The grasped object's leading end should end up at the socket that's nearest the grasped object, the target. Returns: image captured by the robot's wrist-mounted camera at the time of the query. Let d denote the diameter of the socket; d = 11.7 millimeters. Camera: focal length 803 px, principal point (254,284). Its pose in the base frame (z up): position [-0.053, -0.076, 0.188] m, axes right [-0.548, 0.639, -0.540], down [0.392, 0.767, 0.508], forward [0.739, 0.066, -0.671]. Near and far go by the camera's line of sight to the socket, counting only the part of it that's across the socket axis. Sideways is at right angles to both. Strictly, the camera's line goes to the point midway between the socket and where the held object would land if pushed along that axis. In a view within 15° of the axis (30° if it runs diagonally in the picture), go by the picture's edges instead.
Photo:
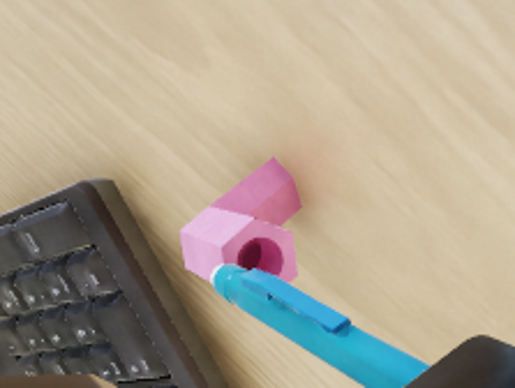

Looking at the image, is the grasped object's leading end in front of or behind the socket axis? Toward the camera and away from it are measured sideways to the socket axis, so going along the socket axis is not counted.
in front
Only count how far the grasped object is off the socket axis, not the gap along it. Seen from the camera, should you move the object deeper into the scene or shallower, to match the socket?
Deeper
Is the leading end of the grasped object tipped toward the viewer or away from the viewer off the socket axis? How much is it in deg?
toward, 7°
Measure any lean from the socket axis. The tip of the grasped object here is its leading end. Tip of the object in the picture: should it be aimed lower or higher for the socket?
lower
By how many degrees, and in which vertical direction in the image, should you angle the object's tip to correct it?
2° down
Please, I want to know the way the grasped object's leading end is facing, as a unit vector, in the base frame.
[0.79, -0.40, -0.47]
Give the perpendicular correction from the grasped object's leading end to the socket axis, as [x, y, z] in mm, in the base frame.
[-4.4, 3.4, -8.6]
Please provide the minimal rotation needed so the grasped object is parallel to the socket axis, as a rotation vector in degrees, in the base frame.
[4, 2, 6]
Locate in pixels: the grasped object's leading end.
(222,277)
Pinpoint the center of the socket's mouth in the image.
(260,261)
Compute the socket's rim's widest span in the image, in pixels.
49 px
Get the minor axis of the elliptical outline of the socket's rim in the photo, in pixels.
45 px
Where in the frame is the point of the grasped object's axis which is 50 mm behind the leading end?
(333,341)
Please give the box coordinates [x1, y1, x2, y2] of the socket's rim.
[237, 237, 283, 285]
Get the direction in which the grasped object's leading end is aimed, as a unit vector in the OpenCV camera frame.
[-0.43, -0.23, 0.87]
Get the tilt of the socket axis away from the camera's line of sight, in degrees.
22°
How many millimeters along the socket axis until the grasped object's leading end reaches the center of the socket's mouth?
1.2 mm
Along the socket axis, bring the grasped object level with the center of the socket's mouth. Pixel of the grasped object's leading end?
(220,276)
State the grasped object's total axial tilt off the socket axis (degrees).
8°
